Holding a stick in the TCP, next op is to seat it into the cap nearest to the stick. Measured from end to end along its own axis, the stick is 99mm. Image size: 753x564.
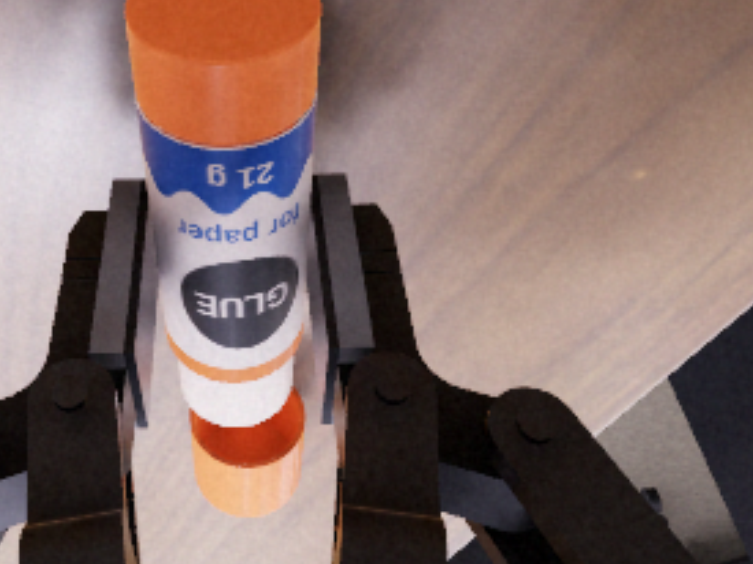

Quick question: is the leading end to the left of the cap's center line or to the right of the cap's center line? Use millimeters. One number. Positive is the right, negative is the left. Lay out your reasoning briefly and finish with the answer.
Leading end at (236, 375), cap at (247, 414)
Gap along the axis ≈ 22.4 mm
Pushed straight in, it lands at (237, 431)
Its miss has a component of 10.1 px to the left
Scale that way ≈ 4.2 px/mm
Offset = 10.1 / 4.2 = 2.4 mm
Answer: -2.4
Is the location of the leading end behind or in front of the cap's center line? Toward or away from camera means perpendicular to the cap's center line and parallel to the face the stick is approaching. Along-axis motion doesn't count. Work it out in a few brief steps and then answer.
Leading end at (236, 375), cap at (247, 414)
Gap along the axis ≈ 22.4 mm
Pushed straight in, it lands at (237, 431)
Its miss has a component of 17.3 px toward the viewer
Scale that way ≈ 3.74 px/mm
Offset = 17.3 / 3.74 = 4.6 mm
Answer: In front
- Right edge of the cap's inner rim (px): (300, 413)
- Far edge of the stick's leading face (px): (236, 328)
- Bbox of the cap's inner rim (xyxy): [195, 370, 298, 461]
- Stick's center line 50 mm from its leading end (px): (231, 227)
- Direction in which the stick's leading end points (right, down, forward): [0.03, 0.72, 0.69]
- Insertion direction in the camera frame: [0.02, 0.76, 0.65]
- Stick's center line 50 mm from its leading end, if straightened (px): (233, 214)
